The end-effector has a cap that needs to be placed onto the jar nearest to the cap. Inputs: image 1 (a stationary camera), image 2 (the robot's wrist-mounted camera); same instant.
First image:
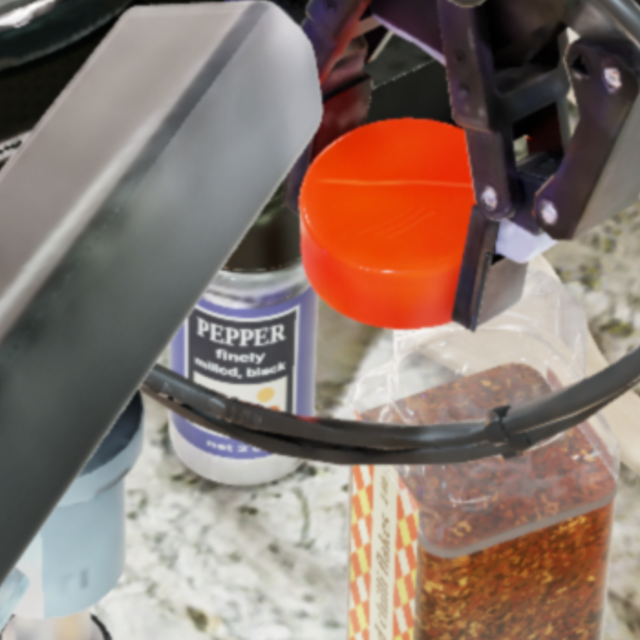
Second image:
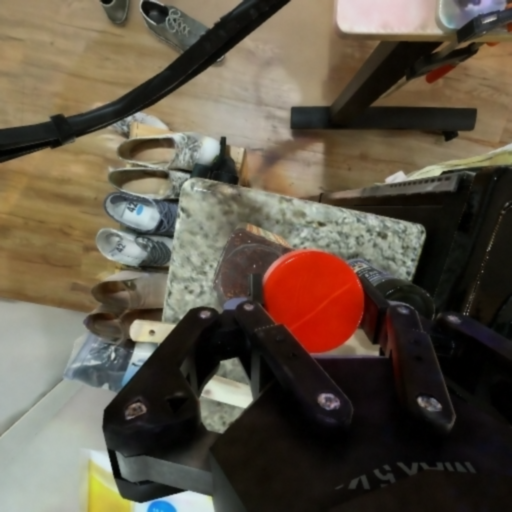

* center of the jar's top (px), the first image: (491, 326)
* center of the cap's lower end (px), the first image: (409, 250)
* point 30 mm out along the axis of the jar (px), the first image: (497, 241)
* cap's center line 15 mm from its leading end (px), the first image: (407, 211)
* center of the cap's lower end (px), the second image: (305, 295)
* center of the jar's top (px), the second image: (256, 289)
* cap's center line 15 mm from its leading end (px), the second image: (310, 300)
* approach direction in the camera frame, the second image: [0.00, -0.18, 0.98]
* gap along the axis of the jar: 5.9 mm
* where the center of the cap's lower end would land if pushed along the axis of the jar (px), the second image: (303, 292)
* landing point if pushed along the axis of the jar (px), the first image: (408, 267)

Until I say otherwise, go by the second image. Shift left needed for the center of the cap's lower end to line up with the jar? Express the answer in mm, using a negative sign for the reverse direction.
28.3

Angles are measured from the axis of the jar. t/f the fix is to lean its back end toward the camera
false

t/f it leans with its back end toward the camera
true

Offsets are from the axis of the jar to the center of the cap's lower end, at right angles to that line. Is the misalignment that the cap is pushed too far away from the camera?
Yes

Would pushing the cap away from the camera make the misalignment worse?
Yes

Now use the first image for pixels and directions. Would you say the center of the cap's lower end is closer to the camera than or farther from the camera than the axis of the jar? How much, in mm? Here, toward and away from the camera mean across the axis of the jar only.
19.9 mm farther

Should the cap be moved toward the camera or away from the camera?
toward the camera
